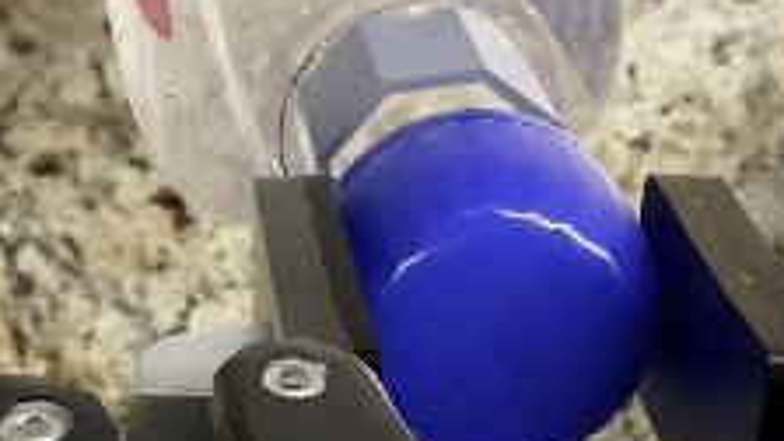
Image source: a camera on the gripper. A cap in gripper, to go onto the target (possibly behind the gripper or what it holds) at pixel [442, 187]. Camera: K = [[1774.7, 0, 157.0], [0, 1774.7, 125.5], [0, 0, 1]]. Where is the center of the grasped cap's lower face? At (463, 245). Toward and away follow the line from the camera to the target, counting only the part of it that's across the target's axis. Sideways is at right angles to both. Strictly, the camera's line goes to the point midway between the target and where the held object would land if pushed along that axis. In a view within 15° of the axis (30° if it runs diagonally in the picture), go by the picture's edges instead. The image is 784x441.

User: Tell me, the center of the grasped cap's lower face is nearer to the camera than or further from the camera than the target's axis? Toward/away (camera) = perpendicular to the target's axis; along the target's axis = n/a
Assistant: further
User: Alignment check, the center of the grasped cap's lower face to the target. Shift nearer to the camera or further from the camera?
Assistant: nearer
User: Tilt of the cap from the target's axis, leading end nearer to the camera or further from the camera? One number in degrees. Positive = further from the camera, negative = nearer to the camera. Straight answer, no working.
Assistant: 2
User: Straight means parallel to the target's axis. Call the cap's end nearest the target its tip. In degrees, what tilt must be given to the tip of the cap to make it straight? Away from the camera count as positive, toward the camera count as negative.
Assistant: -2°
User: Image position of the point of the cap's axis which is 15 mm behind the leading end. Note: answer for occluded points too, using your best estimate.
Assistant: (492, 320)
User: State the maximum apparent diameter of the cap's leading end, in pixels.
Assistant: 313
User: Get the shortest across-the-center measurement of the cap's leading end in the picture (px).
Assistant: 271
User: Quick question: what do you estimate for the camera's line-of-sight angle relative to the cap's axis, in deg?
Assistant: 29
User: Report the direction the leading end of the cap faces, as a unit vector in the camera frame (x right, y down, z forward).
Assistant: [-0.02, -0.40, 0.92]
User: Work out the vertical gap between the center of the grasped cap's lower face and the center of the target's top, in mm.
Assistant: 3.3
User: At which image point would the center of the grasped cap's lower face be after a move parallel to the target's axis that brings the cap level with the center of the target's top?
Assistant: (456, 230)
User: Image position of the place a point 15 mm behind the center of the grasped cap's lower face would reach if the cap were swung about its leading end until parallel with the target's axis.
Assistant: (494, 325)
